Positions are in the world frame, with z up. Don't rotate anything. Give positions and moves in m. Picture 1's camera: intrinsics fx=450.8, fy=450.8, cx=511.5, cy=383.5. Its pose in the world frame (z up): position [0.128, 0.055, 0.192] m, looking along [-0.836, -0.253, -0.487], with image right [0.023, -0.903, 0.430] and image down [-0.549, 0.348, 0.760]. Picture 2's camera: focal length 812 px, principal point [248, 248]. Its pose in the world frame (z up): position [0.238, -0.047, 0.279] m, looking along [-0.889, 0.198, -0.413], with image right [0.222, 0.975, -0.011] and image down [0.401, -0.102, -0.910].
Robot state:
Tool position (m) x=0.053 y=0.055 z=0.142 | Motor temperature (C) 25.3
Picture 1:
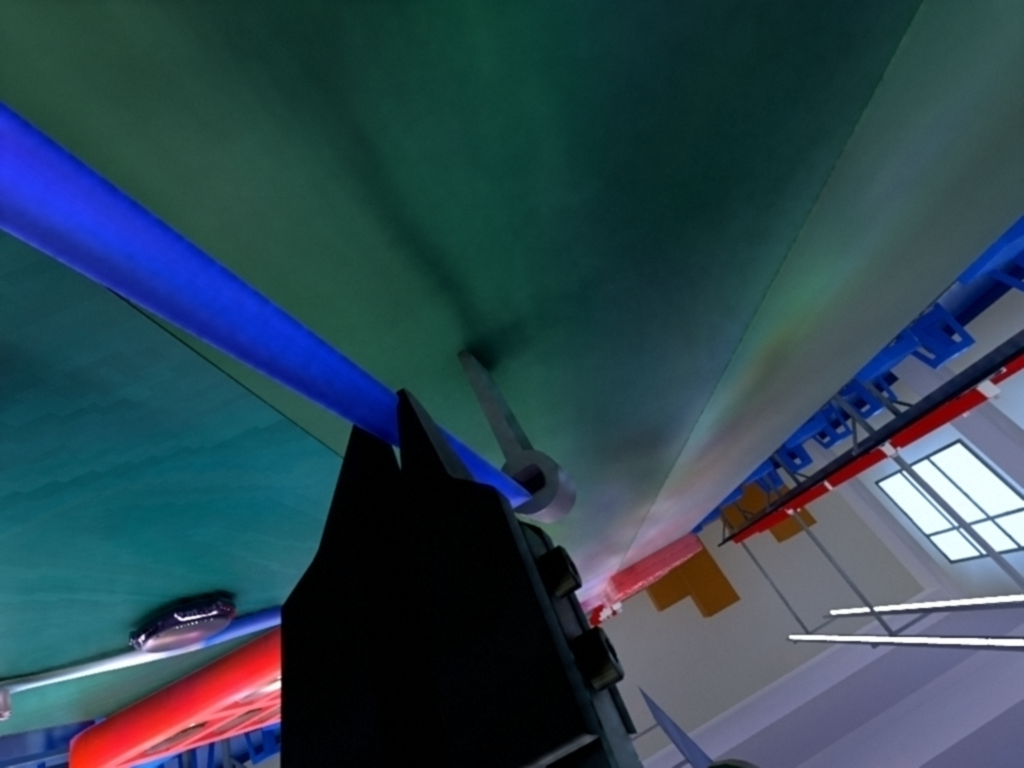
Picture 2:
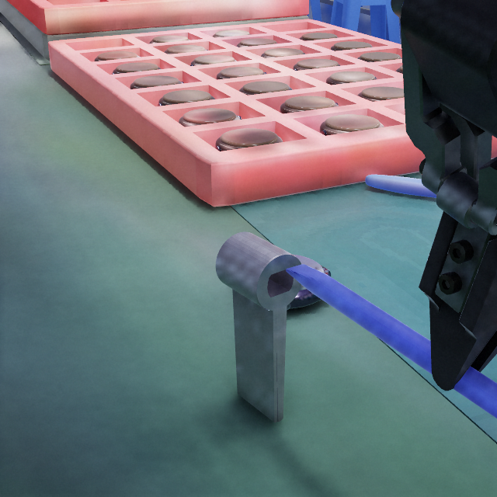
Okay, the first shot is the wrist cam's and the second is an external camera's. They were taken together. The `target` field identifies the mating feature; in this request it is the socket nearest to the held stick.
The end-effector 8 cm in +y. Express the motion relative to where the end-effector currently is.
x=0.000 y=0.080 z=0.000
